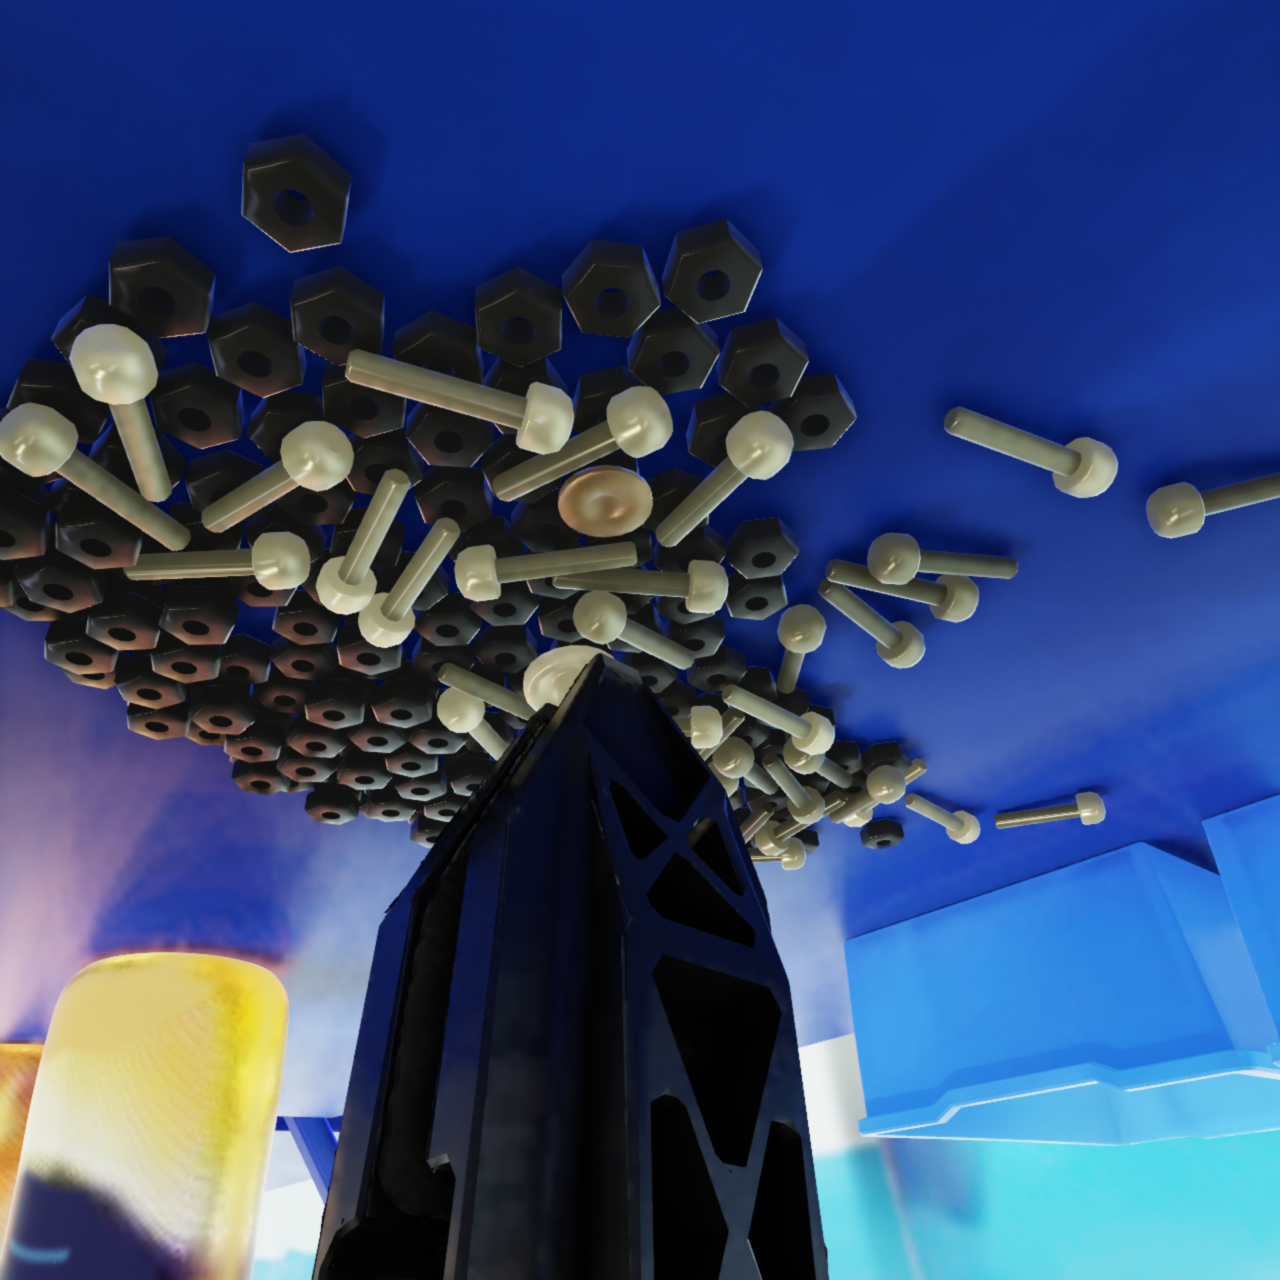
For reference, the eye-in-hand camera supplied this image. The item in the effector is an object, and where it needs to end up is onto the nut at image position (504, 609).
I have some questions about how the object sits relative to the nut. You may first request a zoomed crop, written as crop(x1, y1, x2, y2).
crop(430, 490, 770, 830)
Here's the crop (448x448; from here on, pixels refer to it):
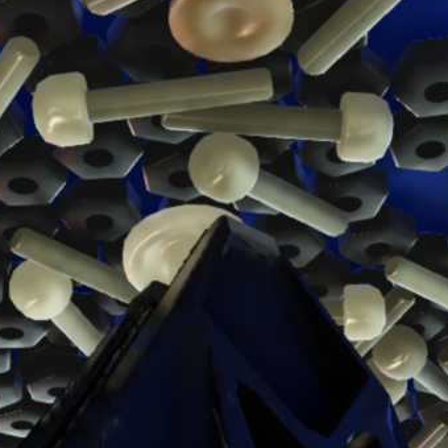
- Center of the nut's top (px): (98, 157)
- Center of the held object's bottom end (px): (187, 248)
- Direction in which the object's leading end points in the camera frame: [-0.14, -0.73, 0.67]
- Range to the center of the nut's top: 11.5 cm
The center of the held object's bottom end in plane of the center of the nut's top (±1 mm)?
No
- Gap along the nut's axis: 10 mm
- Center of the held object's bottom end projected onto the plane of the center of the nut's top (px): (185, 156)
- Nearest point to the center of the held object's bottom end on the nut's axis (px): (95, 250)
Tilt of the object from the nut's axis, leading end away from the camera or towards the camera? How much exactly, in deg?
8° away
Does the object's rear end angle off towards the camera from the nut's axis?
Yes
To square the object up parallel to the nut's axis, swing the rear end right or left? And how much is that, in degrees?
4° left
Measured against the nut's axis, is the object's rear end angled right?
Yes
